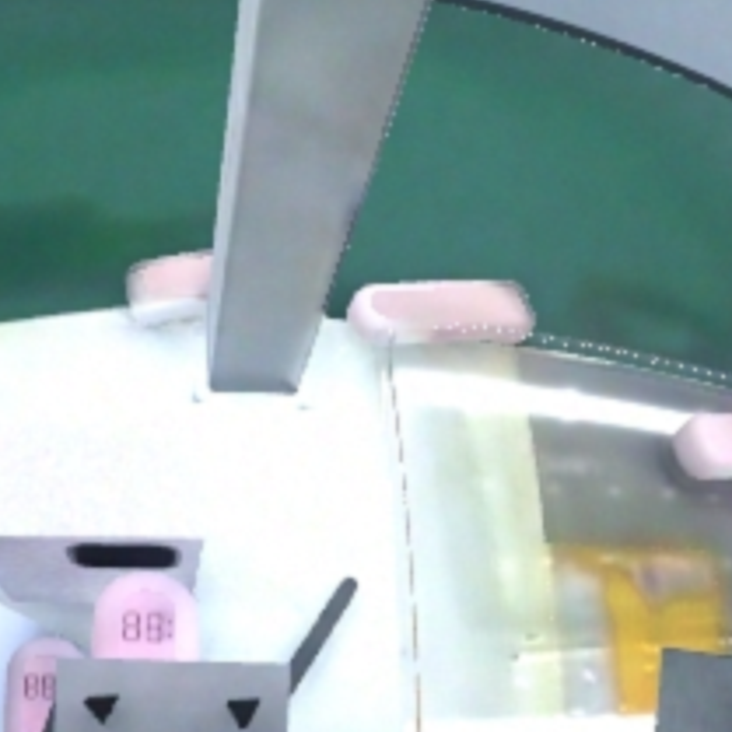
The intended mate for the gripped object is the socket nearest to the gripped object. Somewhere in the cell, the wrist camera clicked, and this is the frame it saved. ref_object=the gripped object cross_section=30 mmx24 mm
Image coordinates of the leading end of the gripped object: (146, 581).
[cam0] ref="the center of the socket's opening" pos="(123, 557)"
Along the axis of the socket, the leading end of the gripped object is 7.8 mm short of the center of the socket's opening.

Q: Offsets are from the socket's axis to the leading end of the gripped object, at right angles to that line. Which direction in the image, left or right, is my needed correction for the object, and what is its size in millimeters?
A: Left, 6.9 mm
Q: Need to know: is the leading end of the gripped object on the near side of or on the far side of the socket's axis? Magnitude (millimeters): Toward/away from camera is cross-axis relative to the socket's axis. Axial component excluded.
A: Hard to tell from this view: somewhere between 14.0 mm to the near side and 2.0 mm to the far side. I'd look again from closer, or from another side.
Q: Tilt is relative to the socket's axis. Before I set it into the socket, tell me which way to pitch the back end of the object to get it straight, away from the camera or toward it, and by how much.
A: Away from the camera by 8°
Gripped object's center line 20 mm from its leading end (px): (144, 645)
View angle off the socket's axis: 74°
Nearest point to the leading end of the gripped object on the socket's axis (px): (123, 582)
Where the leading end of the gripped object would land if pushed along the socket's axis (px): (147, 556)
